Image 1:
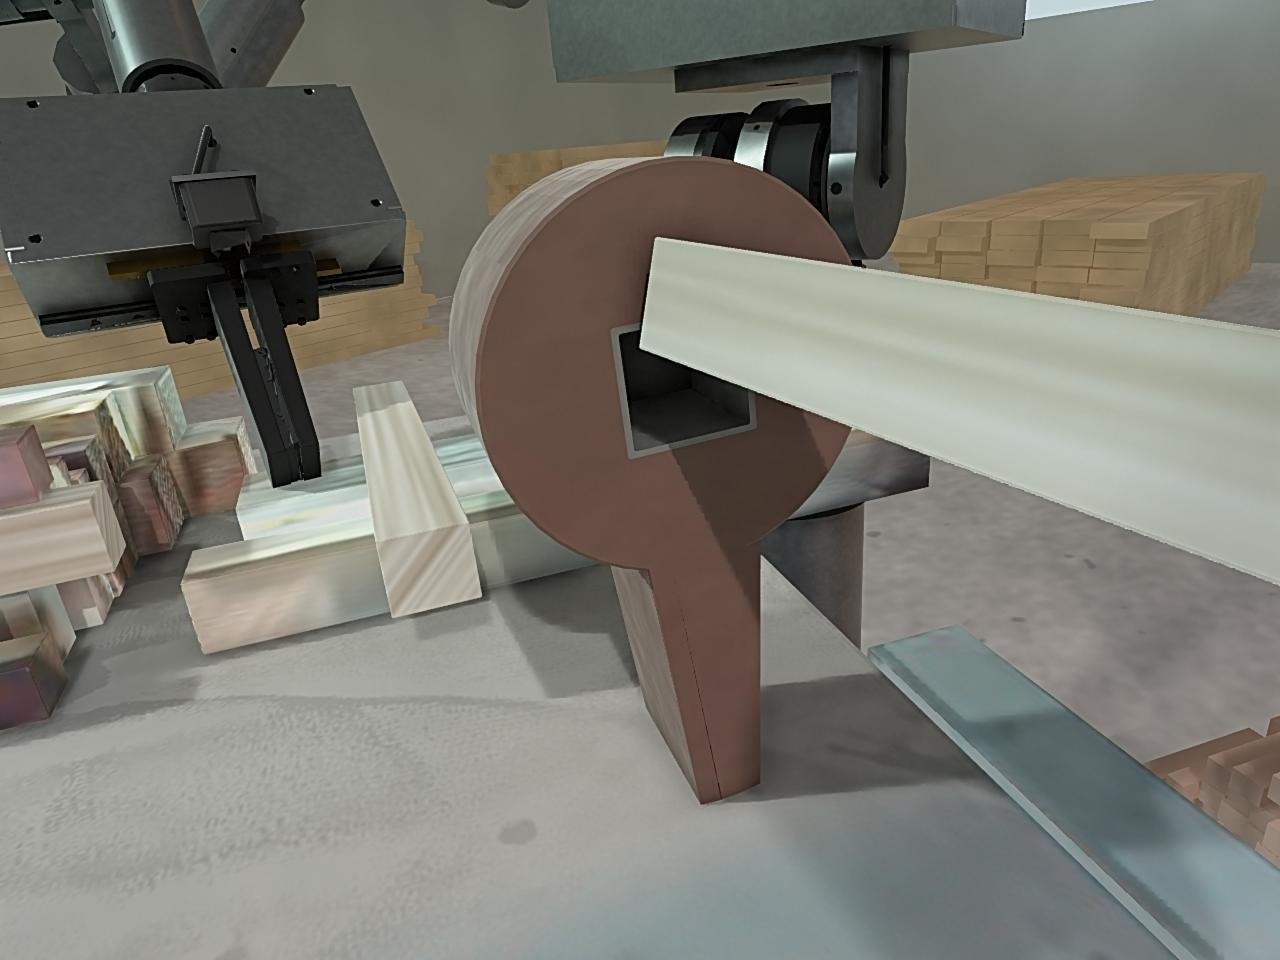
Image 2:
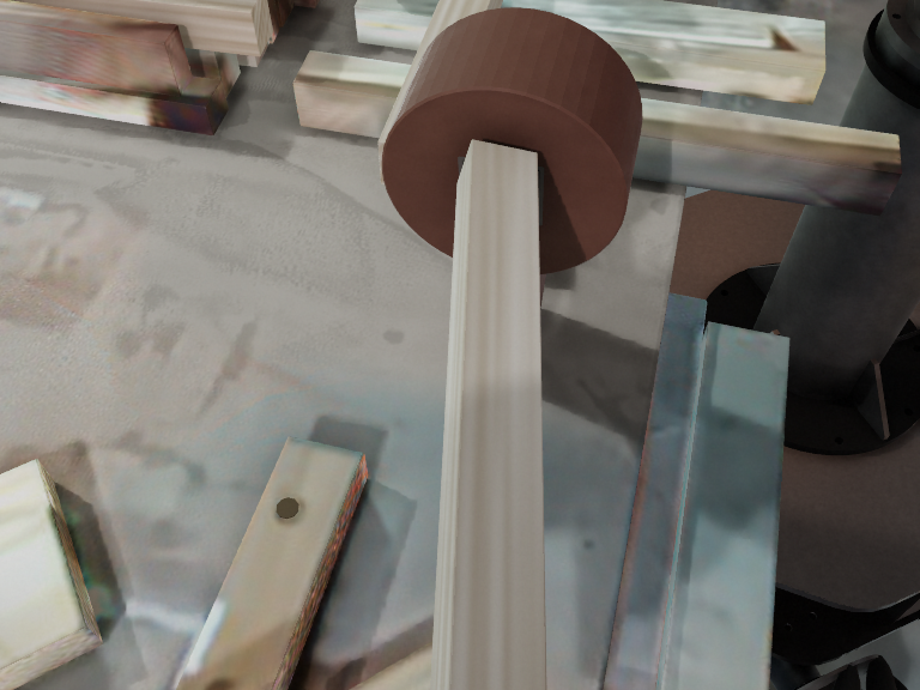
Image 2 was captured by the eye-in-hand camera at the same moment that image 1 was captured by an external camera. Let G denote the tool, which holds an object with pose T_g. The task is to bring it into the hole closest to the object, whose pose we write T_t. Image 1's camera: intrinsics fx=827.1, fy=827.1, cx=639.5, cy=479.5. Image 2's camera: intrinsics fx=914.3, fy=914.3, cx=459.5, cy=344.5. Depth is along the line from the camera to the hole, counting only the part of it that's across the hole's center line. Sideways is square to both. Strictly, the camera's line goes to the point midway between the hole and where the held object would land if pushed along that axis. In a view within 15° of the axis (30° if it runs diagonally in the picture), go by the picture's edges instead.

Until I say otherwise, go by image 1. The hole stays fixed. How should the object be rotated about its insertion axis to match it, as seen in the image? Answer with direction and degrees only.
counterclockwise 17 degrees
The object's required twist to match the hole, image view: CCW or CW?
CCW
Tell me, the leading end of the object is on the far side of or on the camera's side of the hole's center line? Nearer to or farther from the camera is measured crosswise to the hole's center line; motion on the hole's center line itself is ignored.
Camera's side
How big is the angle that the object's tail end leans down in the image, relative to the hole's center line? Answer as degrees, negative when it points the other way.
-5
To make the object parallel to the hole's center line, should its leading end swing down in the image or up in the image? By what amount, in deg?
Up, 5°
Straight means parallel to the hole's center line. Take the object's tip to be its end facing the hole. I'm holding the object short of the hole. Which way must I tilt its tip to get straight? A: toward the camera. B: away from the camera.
B
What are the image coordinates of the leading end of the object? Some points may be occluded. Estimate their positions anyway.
[695, 298]
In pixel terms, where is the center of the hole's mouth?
[687, 381]
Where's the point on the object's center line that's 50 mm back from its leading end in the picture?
[955, 363]
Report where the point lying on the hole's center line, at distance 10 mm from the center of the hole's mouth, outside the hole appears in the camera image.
[710, 395]
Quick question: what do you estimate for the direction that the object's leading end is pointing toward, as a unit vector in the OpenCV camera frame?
[-0.50, -0.31, 0.80]
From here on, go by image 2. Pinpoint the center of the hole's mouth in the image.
[501, 192]
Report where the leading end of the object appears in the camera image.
[496, 167]
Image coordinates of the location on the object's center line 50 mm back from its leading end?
[493, 317]
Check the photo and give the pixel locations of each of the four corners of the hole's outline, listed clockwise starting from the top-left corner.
[462, 159], [539, 169], [538, 222], [465, 212]
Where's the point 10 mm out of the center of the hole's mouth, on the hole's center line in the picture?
[493, 216]
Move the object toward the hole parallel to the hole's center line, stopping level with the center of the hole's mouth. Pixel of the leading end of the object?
[501, 152]
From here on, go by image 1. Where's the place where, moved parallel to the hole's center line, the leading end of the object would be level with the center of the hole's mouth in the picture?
[680, 293]
